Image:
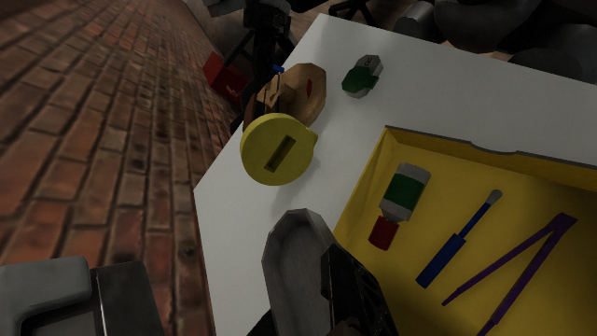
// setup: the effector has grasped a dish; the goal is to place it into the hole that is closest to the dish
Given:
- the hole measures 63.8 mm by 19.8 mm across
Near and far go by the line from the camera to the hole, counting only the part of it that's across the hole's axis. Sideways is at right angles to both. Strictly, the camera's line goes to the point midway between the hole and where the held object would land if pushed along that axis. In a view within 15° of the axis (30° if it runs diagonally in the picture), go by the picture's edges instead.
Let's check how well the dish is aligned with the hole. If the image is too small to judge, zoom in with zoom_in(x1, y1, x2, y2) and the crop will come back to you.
zoom_in(100, 26, 410, 336)
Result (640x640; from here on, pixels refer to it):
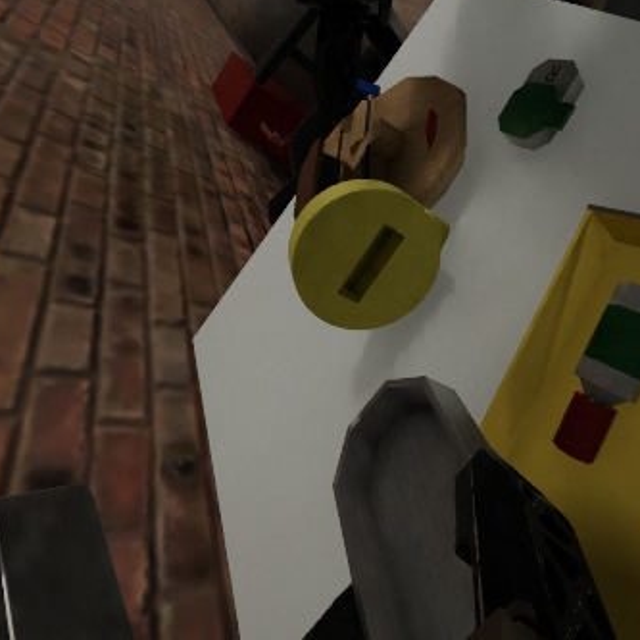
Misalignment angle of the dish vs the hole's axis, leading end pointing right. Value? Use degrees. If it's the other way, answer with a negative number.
1
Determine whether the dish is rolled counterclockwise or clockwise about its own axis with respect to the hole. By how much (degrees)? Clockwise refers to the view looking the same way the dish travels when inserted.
clockwise, 2°
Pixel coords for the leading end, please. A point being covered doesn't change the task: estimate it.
(382, 409)
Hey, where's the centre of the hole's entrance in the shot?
(371, 265)
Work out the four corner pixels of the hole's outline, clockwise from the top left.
(385, 223), (405, 236), (358, 303), (336, 293)
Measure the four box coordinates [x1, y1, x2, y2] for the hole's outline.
[336, 223, 405, 303]
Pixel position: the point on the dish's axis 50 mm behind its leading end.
(421, 509)
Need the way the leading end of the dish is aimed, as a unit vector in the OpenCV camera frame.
[-0.32, -0.46, 0.83]
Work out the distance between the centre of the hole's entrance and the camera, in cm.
31.8 cm
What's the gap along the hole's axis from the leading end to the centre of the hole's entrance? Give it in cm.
Can't tell exactly at this size: roughly 14.10 to 17.40 cm. A closer look would help.
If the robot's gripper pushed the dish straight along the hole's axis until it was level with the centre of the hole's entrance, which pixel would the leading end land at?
(325, 272)
